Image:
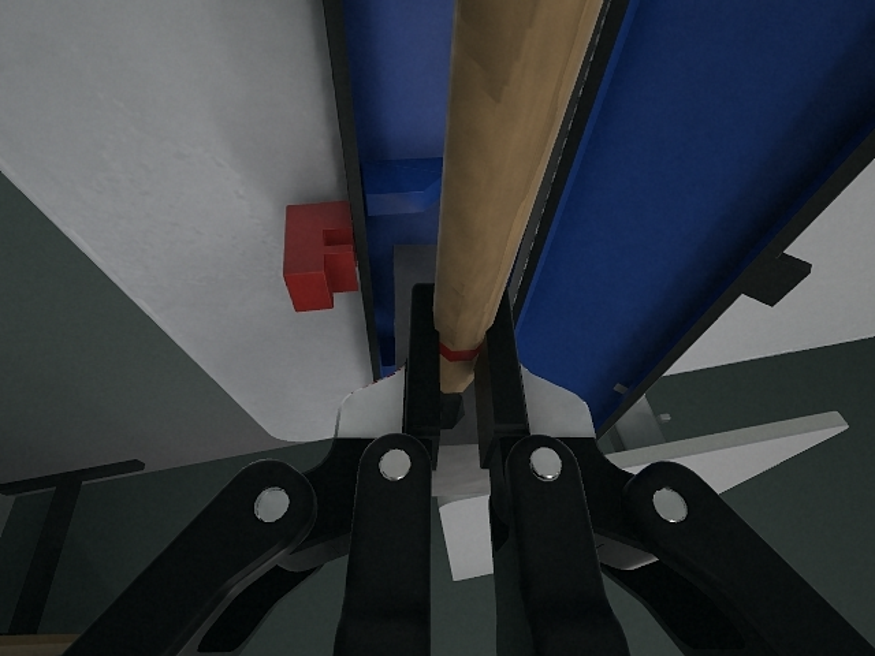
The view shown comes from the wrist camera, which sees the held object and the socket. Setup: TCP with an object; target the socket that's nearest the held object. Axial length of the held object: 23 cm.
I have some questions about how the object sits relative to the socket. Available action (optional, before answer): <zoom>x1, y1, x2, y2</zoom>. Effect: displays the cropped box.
<zoom>370, 230, 570, 430</zoom>
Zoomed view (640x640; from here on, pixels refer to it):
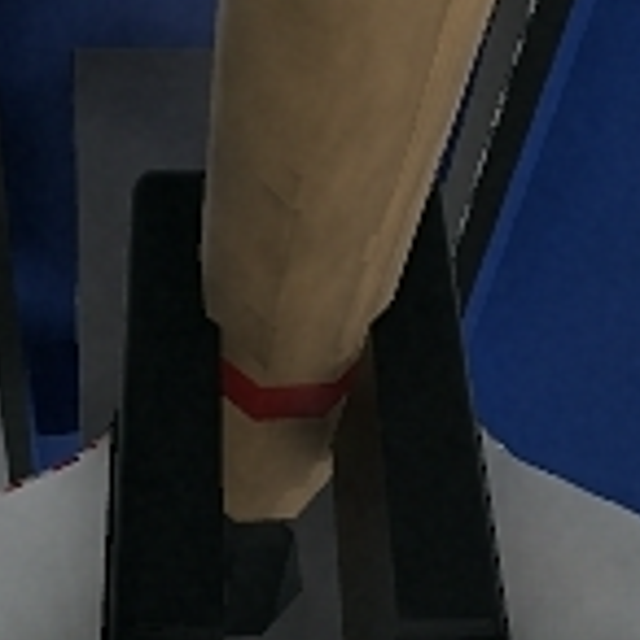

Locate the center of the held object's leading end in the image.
[258, 457]

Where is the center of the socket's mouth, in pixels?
[221, 564]

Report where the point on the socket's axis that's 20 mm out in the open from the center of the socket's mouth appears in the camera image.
[239, 457]

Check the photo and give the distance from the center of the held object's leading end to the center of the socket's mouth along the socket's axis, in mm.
13

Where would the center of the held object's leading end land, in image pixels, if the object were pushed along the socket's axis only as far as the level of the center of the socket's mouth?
[245, 527]

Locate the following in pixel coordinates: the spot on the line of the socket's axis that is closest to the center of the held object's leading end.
[232, 496]

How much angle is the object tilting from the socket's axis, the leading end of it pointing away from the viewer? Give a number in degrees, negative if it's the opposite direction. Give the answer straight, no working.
9

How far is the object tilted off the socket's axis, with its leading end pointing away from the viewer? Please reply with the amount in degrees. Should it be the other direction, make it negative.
9

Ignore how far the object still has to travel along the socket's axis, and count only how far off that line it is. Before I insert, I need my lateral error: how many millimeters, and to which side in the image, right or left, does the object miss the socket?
2 mm, right

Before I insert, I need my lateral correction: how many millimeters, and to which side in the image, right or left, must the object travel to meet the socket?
2 mm, left

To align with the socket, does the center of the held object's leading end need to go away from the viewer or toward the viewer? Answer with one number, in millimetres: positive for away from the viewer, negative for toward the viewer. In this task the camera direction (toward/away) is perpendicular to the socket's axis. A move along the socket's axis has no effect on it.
-4

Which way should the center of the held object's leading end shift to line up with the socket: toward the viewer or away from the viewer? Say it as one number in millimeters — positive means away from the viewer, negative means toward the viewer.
-4
